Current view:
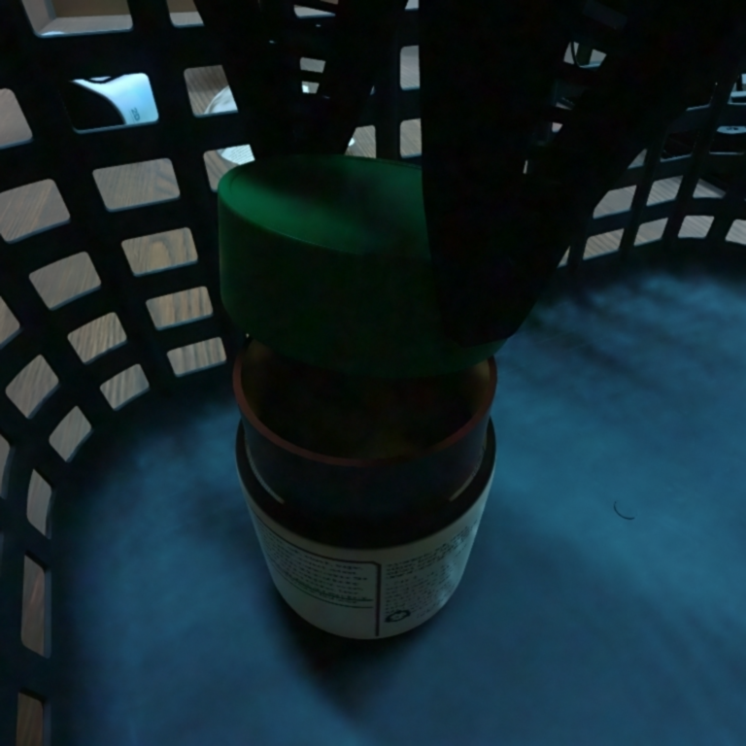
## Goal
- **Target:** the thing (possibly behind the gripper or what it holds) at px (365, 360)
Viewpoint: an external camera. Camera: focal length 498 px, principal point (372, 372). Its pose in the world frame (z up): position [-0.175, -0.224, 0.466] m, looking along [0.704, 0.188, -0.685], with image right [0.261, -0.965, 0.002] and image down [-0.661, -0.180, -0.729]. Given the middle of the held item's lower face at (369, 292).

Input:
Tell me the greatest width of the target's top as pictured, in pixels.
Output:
264
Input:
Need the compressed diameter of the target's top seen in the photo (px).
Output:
177
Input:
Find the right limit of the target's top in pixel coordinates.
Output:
(496, 359)
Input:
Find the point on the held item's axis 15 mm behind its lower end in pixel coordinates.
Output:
(377, 231)
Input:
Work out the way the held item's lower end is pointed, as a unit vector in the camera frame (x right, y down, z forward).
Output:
[-0.13, 0.80, 0.58]
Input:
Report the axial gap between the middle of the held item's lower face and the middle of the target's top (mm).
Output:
8.0
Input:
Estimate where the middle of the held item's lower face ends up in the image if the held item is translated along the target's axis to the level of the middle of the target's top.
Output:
(369, 319)
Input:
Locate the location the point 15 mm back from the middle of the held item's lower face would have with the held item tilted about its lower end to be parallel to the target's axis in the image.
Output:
(369, 234)
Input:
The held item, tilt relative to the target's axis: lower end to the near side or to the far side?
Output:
near side
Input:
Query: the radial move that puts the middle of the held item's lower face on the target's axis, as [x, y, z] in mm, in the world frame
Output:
[-14.8, -3.1, 0.0]
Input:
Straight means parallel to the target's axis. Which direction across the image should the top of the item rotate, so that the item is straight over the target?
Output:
Left
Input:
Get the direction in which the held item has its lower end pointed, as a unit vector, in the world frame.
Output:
[-0.16, 0.09, -0.98]
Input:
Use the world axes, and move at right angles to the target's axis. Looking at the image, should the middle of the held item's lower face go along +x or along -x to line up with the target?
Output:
-x
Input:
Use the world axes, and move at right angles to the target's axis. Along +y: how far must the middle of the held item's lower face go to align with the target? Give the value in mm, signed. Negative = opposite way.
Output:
-3.1
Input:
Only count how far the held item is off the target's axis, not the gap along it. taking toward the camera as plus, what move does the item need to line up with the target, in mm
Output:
+15.1 mm
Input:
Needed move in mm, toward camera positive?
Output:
15.1 mm
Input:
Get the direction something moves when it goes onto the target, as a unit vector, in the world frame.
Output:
[0.00, 0.00, -1.00]
